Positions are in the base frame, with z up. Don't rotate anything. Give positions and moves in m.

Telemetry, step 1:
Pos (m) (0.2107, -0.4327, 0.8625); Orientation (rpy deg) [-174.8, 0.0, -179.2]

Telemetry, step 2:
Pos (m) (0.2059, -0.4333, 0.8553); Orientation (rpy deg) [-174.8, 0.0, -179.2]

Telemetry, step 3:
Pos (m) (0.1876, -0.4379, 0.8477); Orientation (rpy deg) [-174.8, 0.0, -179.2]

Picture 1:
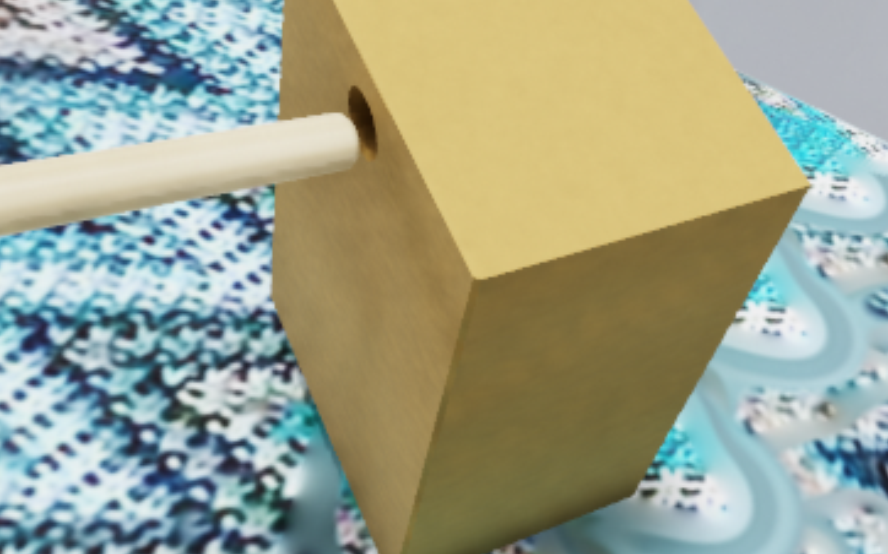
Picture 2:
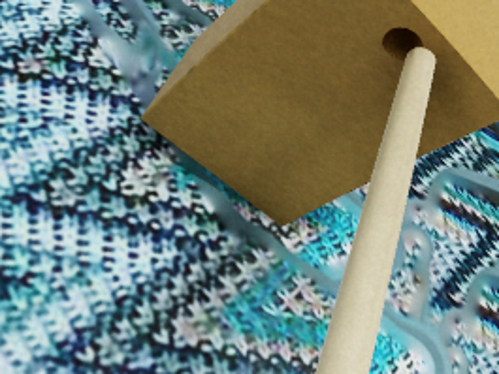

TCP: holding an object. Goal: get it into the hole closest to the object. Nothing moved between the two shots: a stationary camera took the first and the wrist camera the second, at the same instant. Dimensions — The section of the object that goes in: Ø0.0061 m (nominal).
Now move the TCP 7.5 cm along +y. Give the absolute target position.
(0.1876, -0.3629, 0.8477)
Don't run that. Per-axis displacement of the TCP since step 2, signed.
(-0.0183, -0.0046, -0.0076)
